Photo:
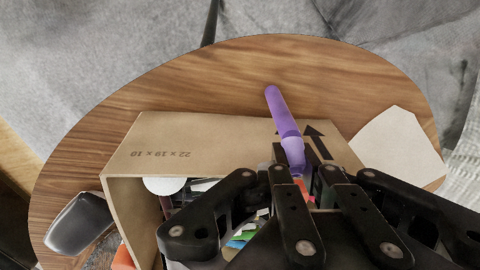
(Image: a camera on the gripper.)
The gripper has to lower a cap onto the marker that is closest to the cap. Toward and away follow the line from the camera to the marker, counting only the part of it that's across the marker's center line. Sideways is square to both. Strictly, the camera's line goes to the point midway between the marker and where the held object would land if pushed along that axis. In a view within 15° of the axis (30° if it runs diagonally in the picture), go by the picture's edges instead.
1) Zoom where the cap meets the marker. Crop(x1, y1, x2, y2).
crop(220, 100, 330, 210)
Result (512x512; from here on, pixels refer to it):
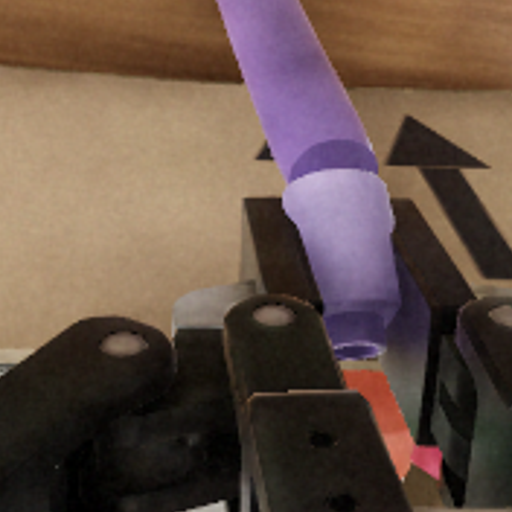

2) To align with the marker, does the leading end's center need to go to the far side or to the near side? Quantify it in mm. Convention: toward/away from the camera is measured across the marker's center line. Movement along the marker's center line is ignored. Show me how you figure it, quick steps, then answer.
Leading end at (333, 189), marker at (333, 176)
Gap along the axis ≈ 15.3 mm
Pushed straight on, it lands at (312, 136)
Its miss has a component of 45.1 px to the near side
Scale that way ≈ 4.7 px/mm
Offset = 45.1 / 4.7 = 9.6 mm
Answer: far side, 9.6 mm

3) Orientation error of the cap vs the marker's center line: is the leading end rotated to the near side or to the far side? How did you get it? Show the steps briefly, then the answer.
If it were straight, the cap would be seen about 39° from end-on
It's seen about 65° from end-on
Its back end leans 65 - 39 = 26° to the far side, so its leading end points to the near side
Answer: near side

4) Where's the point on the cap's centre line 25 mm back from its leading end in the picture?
(351, 345)

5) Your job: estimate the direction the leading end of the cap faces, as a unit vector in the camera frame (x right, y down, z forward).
[0.00, -0.89, 0.46]

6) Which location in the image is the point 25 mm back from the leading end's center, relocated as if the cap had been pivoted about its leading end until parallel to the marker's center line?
(376, 298)

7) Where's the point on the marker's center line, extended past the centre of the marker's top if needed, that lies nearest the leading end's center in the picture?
(355, 231)
